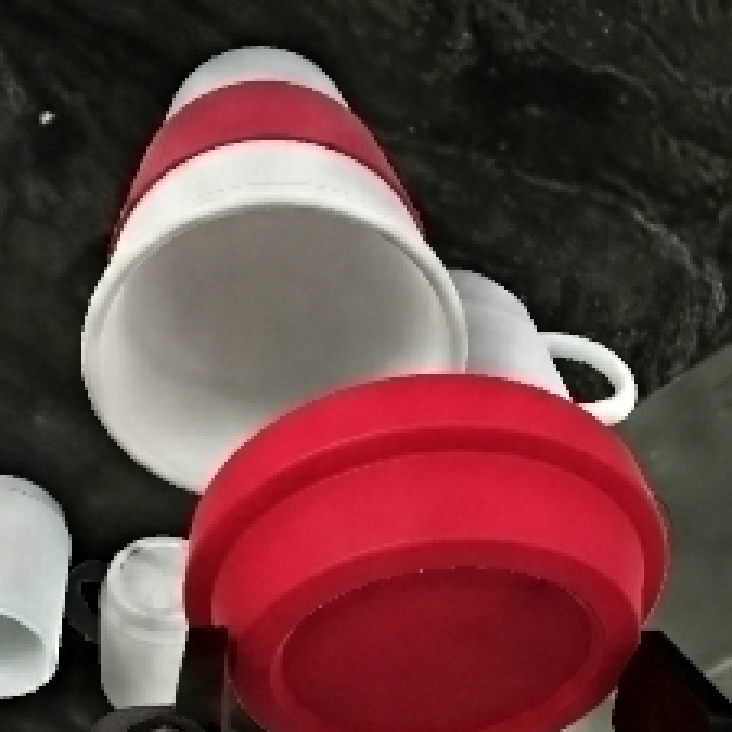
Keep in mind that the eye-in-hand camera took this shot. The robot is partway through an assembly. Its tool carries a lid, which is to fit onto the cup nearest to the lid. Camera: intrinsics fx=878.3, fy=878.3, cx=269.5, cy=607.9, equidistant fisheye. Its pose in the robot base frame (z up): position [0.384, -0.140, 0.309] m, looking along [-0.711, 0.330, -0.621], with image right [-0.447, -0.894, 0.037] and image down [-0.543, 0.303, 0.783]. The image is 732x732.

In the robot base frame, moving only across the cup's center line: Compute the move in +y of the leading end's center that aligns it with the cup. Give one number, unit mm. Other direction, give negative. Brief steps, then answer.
Move right ≈ -25.7 mm, along [-0.29, -0.96, 0.00]
Move away from the camera ≈ -15.9 mm, along [-0.96, 0.29, 0.00]
y: -25.7 × -0.96 + -15.9 × 0.29 = 20.1 mm
=> 20.1
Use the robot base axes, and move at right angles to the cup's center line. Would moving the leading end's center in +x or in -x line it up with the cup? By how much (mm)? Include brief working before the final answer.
Move right ≈ -25.7 mm, along [-0.29, -0.96, 0.00]
Move away from the camera ≈ -15.9 mm, along [-0.96, 0.29, 0.00]
x: -25.7 × -0.29 + -15.9 × -0.96 = 22.7 mm
=> 22.7 mm +x
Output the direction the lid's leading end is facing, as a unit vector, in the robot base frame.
[0.01, -0.04, -1.00]
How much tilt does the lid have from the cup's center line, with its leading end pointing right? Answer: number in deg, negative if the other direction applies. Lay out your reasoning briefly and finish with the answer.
Leading end at (422, 554)
20 mm back along its center line: (433, 634)
If it were straight, that would be at (437, 632)
The difference has a component of 3.9 px left
At about 5.23 px/mm, that's 3.9 / 5.23 = 0.7 mm
Its tail end leans asin(0.7 / 20) = 2° that way, so its leading end points right
=> 2
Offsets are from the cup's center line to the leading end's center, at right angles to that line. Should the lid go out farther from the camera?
No
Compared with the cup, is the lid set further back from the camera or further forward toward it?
Further back
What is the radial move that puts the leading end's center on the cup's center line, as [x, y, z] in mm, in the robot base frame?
[22.7, 19.9, 0.0]
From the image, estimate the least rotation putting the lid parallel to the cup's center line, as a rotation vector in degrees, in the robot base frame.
[2, 1, 0]
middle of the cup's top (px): (275, 371)
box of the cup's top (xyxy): [81, 195, 467, 507]
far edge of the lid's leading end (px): (427, 676)
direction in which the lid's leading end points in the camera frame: [0.00, -0.80, 0.60]
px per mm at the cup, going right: 4.3
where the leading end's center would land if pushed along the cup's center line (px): (391, 408)
